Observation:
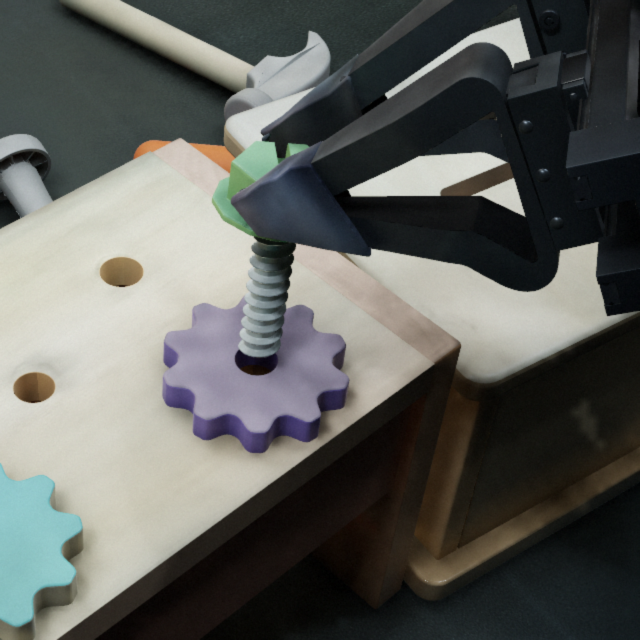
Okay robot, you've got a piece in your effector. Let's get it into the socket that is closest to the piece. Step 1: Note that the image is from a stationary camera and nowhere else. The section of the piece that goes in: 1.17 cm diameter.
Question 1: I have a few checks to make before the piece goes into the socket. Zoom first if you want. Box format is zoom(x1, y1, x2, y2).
zoom(160, 200, 380, 420)
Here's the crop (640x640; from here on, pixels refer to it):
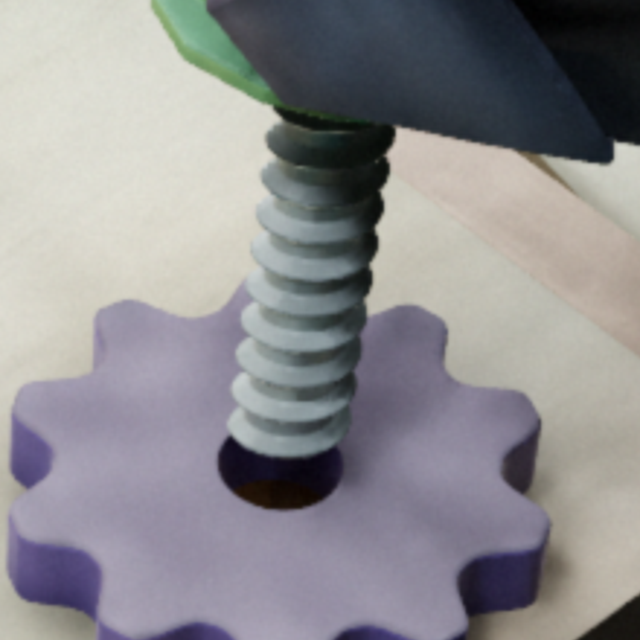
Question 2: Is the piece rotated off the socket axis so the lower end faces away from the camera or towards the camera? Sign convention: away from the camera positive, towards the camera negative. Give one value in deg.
-11.1
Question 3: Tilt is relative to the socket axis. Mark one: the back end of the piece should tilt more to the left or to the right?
left
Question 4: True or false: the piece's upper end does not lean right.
false
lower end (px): [283, 436]
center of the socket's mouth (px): [280, 463]
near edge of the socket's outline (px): [276, 509]
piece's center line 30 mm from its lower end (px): [321, 171]
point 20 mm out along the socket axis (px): [293, 315]
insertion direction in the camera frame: [-0.09, 0.70, 0.71]
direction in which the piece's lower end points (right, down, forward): [-0.14, 0.82, 0.56]
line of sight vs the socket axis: 43.2 degrees
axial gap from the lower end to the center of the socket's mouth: 3.7 mm
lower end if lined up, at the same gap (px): [282, 436]
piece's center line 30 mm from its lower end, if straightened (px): [302, 208]
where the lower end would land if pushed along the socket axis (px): [280, 463]
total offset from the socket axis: 0.0 mm
